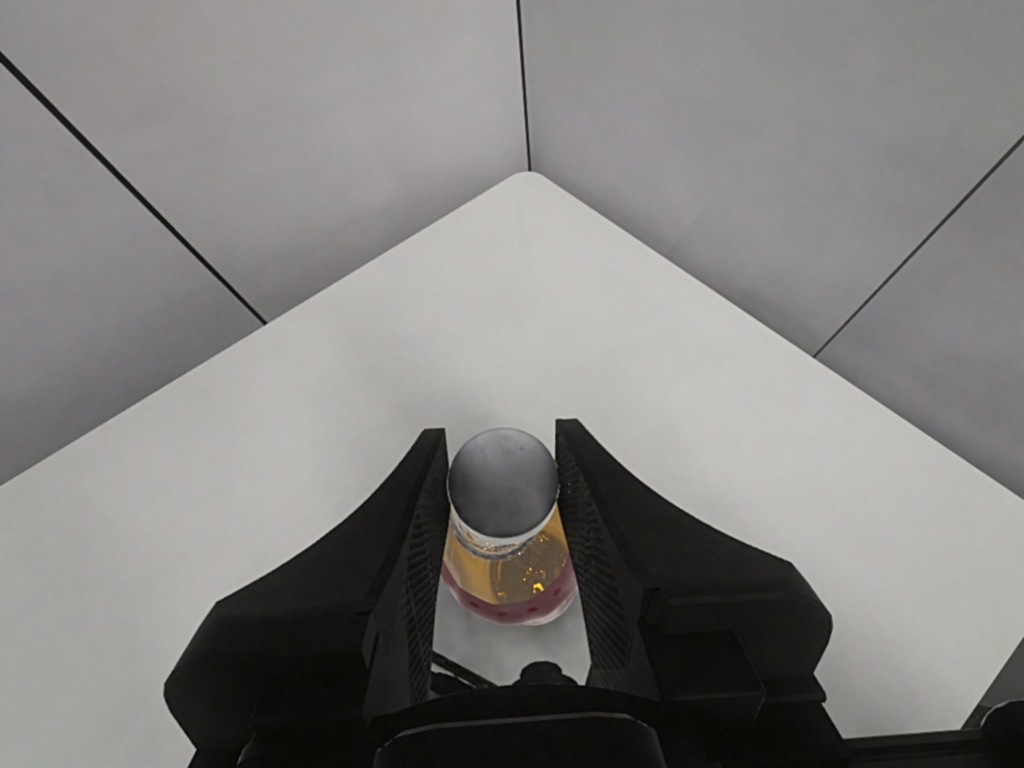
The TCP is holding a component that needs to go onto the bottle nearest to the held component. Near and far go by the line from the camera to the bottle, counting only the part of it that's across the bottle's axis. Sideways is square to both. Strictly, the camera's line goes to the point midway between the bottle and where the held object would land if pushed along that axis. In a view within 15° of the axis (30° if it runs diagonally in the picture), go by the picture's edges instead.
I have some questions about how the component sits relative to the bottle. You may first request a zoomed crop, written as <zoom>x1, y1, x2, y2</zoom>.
<zoom>420, 400, 620, 600</zoom>
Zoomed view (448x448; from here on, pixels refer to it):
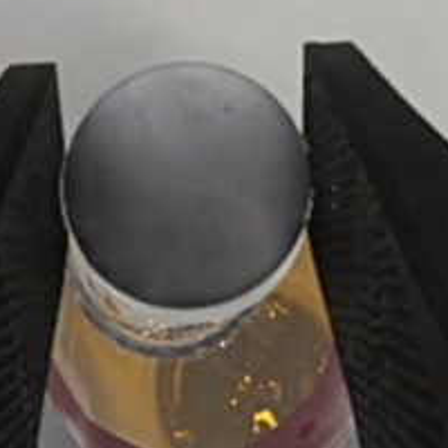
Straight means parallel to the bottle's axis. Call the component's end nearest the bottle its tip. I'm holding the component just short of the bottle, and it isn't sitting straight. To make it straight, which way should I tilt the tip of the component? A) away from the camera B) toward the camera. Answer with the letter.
B
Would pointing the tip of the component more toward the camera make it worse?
No
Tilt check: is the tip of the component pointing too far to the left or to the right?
left
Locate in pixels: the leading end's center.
(190, 201)
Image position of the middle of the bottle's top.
(155, 222)
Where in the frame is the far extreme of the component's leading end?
(140, 104)
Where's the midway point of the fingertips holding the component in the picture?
(184, 113)
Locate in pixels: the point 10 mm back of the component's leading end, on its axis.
(186, 181)
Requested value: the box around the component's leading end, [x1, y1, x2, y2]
[74, 92, 305, 324]
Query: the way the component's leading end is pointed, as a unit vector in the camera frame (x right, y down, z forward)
[0.03, 0.47, 0.88]
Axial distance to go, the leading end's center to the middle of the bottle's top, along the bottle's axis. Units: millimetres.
5.2 mm
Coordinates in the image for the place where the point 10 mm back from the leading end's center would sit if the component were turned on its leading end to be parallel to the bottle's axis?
(180, 179)
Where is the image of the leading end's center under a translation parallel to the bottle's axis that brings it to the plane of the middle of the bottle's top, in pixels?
(194, 212)
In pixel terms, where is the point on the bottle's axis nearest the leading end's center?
(149, 212)
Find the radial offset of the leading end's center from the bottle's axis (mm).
5.5 mm
